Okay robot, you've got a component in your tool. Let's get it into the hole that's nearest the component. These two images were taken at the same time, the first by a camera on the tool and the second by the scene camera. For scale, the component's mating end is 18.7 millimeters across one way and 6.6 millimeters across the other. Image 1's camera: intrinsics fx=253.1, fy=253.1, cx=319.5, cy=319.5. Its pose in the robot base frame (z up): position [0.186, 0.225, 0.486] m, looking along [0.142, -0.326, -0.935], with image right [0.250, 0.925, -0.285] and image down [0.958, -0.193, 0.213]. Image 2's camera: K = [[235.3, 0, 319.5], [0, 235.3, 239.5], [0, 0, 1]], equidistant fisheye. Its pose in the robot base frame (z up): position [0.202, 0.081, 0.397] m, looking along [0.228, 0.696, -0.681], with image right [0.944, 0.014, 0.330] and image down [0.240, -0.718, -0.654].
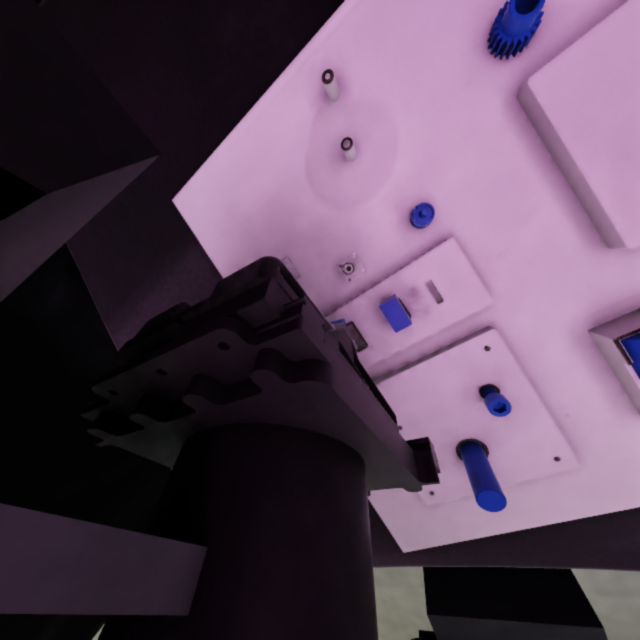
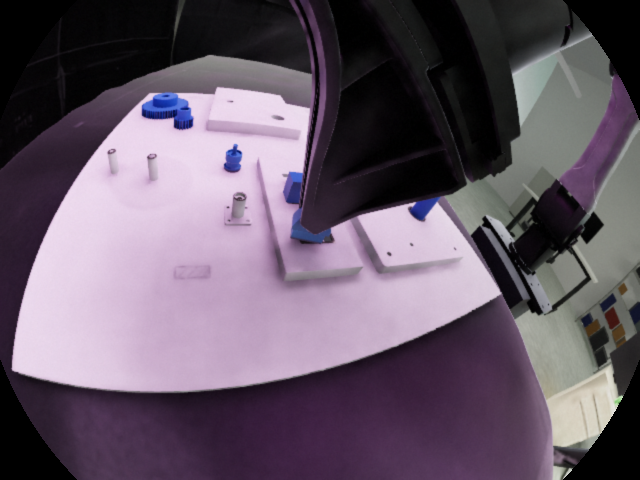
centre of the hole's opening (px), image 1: [354, 337]
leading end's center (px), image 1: [343, 330]
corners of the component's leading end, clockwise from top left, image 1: [336, 320], [344, 318], [351, 341], [343, 343]
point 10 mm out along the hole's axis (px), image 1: [352, 341]
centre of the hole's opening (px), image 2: [316, 236]
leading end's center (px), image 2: [305, 237]
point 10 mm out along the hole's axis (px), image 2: [321, 225]
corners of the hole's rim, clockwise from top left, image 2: [298, 231], [328, 231], [332, 241], [302, 241]
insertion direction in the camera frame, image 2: [-0.33, 0.65, 0.68]
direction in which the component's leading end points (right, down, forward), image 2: [-0.33, 0.64, 0.69]
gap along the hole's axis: 3 mm
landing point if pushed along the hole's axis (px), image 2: [304, 240]
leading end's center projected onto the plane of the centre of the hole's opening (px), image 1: [344, 329]
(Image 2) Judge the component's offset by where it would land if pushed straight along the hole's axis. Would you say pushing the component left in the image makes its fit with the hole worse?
Yes
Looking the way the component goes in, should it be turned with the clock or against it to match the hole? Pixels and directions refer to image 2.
Against it
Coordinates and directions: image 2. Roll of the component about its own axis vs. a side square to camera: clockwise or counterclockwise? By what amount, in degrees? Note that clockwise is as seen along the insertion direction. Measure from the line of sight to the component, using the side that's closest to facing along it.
18 degrees counterclockwise
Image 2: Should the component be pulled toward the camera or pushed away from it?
pushed
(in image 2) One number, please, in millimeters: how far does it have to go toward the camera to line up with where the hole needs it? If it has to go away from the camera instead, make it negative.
-8 mm
